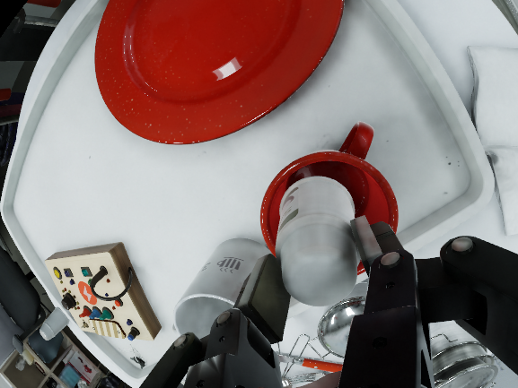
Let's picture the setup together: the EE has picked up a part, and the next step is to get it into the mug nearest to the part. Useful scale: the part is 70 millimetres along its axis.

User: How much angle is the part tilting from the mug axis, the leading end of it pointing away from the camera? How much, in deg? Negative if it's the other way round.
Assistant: -5
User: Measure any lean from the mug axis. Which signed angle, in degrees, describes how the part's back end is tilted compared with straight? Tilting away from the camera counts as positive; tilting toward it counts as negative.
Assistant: +5°
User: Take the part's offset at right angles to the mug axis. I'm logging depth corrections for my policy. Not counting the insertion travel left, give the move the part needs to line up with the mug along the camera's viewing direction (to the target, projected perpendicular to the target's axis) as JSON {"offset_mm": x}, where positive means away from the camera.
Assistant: {"offset_mm": 10}
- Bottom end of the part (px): (317, 211)
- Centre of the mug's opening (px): (329, 223)
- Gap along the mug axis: 5 mm
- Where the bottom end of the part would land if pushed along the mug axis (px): (317, 208)
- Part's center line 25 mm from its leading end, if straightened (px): (316, 226)
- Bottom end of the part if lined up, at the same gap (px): (330, 226)
